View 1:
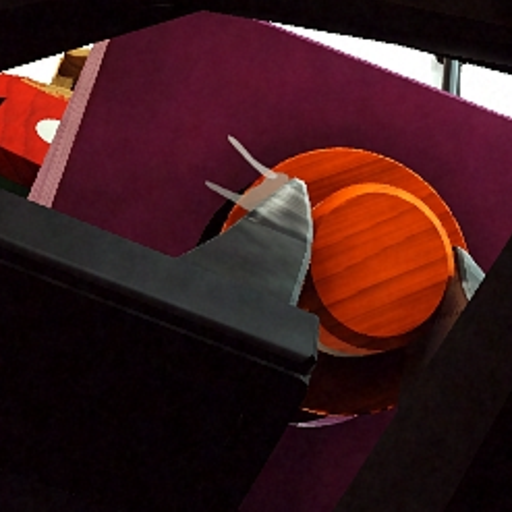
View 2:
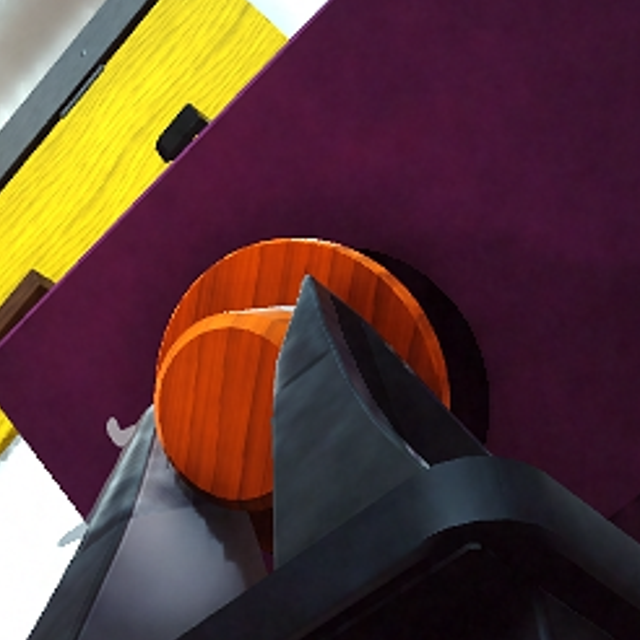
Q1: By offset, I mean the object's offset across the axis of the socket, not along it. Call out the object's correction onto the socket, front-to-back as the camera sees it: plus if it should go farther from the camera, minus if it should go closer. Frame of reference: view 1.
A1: -1.0 mm
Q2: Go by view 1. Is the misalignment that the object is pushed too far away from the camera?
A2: Yes
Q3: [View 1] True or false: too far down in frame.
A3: False
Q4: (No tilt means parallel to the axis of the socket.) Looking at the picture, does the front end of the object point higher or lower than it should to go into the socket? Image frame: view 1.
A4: lower
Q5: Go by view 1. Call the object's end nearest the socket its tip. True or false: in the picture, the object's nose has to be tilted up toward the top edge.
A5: True
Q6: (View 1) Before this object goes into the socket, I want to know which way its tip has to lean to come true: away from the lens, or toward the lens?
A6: Toward the lens
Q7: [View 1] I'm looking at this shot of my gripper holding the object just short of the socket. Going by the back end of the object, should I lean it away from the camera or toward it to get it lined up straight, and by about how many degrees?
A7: Away from the camera, 2°
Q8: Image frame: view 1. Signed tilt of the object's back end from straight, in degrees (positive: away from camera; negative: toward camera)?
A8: -2°
